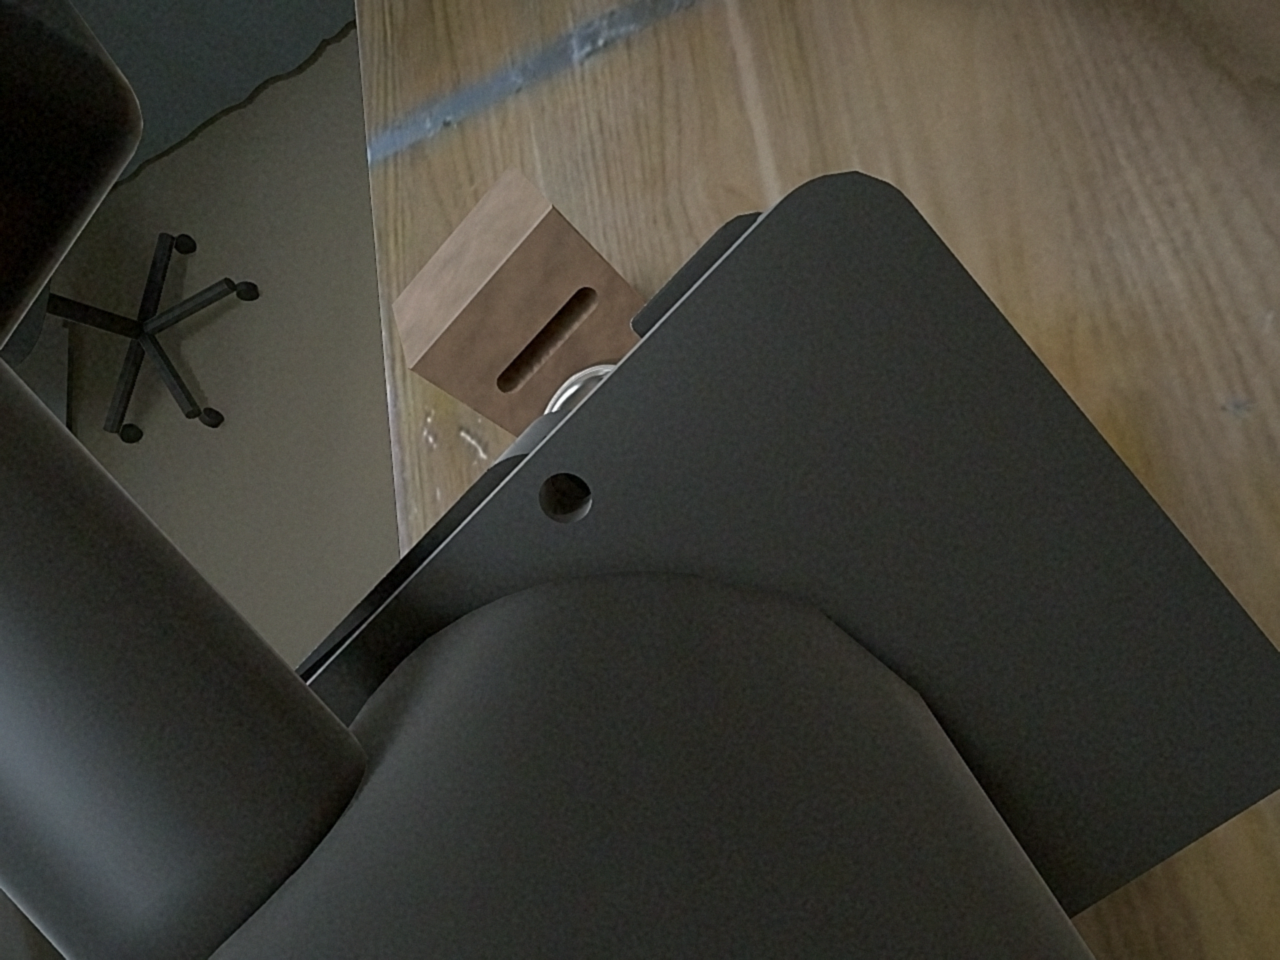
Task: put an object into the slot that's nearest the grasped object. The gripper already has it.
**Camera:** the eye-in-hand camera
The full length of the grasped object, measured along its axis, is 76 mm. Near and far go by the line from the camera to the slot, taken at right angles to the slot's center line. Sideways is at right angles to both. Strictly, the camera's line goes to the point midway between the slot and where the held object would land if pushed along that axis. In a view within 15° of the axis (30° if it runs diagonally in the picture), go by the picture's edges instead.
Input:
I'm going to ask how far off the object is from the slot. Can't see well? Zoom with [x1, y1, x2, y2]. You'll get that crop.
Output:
[470, 250, 680, 460]
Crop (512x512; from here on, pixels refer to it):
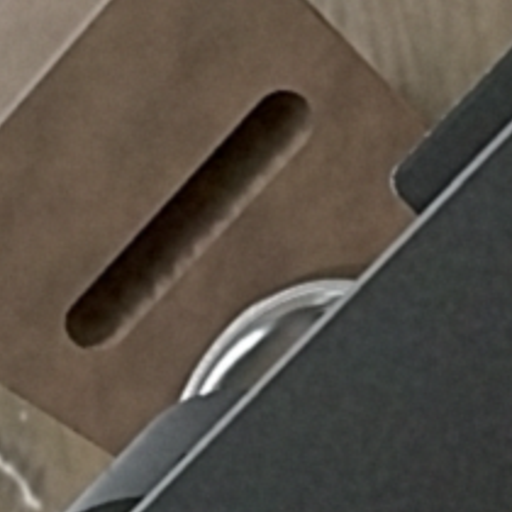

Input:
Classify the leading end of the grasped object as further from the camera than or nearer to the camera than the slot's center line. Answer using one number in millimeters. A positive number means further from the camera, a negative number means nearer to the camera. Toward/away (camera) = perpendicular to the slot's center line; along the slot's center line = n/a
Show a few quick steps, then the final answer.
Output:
Leading end at (242, 327), slot at (188, 224)
Gap along the axis ≈ 19.3 mm
Pushed straight in, it lands at (196, 254)
Its miss has a component of 29.8 px further from the camera
Scale that way ≈ 6.92 px/mm
Offset = 29.8 / 6.92 = 4.3 mm
=> 4.3

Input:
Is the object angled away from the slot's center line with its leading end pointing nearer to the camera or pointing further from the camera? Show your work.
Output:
If it were straight, the object would be seen about 34° from end-on
It's seen about 43° from end-on
Its rear end leans 43 - 34 = 9° further from the camera, so its leading end points nearer to the camera
=> nearer

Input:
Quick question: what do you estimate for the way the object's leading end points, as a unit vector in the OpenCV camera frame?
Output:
[-0.44, -0.67, 0.60]

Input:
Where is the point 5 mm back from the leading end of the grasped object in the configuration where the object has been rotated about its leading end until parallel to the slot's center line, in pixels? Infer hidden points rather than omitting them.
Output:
(255, 348)
